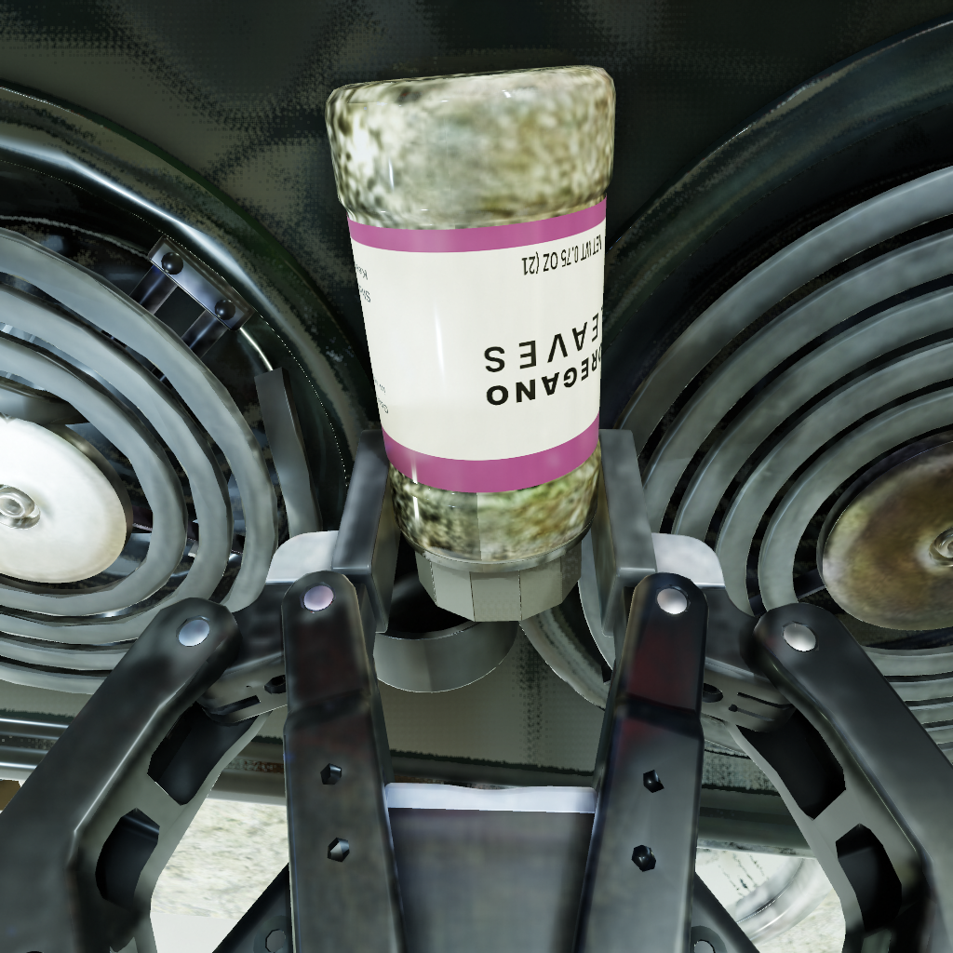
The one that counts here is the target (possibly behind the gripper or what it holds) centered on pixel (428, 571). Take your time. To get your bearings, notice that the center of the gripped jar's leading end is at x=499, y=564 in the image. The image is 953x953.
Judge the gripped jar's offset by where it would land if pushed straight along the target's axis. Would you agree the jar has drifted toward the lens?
Yes
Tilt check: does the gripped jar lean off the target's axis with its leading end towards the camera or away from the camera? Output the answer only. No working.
Towards
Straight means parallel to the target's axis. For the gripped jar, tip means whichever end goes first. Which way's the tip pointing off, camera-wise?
Toward the camera.
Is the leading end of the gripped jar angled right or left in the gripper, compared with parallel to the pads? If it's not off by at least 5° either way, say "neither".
neither
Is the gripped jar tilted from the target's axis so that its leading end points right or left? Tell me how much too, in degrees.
0°
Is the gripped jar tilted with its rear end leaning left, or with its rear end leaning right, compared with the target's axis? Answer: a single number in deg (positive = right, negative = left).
0
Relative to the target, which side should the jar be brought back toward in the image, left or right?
Left
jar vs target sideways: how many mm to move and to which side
17.3 mm, left
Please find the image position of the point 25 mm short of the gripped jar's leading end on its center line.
x=493, y=474
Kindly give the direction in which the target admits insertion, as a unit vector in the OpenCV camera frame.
[0.07, 0.82, 0.57]
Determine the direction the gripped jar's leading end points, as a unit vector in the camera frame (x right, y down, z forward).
[0.07, 0.84, 0.53]
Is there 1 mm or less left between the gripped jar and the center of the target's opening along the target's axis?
No
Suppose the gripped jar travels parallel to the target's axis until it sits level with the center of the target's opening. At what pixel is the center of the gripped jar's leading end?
x=501, y=583
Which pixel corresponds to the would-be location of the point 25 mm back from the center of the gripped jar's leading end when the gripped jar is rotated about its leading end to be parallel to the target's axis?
x=493, y=477
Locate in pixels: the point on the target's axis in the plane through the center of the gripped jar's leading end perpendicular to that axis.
x=425, y=552
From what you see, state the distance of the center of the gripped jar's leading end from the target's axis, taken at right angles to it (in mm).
18.8
